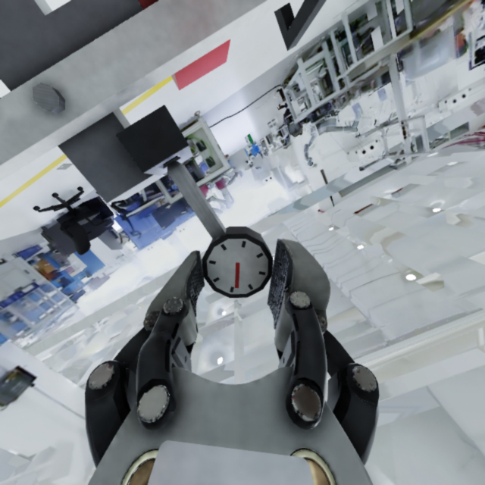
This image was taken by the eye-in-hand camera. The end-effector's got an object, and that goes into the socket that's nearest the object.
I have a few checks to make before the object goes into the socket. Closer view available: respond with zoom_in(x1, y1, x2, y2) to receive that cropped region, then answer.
zoom_in(130, 150, 230, 250)
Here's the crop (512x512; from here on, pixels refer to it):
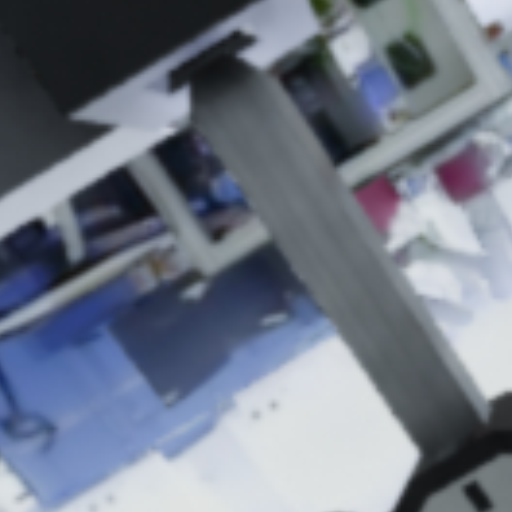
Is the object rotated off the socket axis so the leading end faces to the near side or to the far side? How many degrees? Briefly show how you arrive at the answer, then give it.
Leading end at (213,65)
50 mm back along its center line: (459,433)
If it were straight, that would be at (451,428)
The difference has a component of 9.9 px to the near side
At about 2.02 px/mm, that's 9.9 / 2.02 = 4.9 mm
Its back end leans asin(4.9 / 50) = 6° that way, so its leading end points to the far side
Answer: far side, 6 degrees
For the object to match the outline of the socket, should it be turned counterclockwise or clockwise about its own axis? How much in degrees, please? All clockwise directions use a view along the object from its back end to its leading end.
clockwise, 9 degrees
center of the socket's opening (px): (206,61)
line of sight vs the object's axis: 76 degrees
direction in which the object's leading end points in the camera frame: [-0.52, -0.81, -0.26]
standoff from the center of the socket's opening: 1.3 mm
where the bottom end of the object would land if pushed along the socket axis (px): (206,54)
